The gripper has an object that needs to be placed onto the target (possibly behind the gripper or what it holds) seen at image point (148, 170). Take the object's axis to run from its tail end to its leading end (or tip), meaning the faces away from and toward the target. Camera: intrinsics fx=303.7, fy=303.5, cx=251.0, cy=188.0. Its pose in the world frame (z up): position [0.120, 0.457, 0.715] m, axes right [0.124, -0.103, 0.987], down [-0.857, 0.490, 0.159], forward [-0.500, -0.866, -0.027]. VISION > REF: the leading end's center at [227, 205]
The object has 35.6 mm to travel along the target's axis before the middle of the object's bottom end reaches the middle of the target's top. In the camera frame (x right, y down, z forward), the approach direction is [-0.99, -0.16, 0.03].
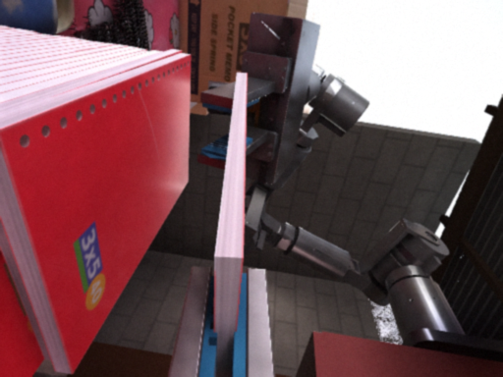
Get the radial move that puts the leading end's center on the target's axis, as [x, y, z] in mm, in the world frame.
[10.9, -0.5, 0.0]
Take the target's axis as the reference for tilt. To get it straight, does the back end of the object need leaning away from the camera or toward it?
Toward the camera
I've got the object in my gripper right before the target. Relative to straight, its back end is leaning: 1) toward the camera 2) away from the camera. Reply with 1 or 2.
2
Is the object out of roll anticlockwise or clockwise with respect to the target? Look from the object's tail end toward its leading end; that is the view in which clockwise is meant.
anticlockwise
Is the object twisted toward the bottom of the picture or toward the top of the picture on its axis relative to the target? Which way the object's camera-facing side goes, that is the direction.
down
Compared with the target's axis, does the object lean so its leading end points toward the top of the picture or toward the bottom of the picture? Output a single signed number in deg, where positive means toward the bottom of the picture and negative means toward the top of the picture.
6
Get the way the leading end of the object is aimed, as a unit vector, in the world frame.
[-0.05, 0.12, -0.99]
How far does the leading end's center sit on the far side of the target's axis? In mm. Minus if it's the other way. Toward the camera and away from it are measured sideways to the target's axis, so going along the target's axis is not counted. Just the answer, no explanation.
5.4
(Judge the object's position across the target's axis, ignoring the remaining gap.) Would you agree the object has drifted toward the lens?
No
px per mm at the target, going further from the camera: 0.9
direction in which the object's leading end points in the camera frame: [-1.00, -0.06, -0.05]
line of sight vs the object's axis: 89°
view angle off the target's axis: 69°
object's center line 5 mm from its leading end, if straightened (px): [238, 207]
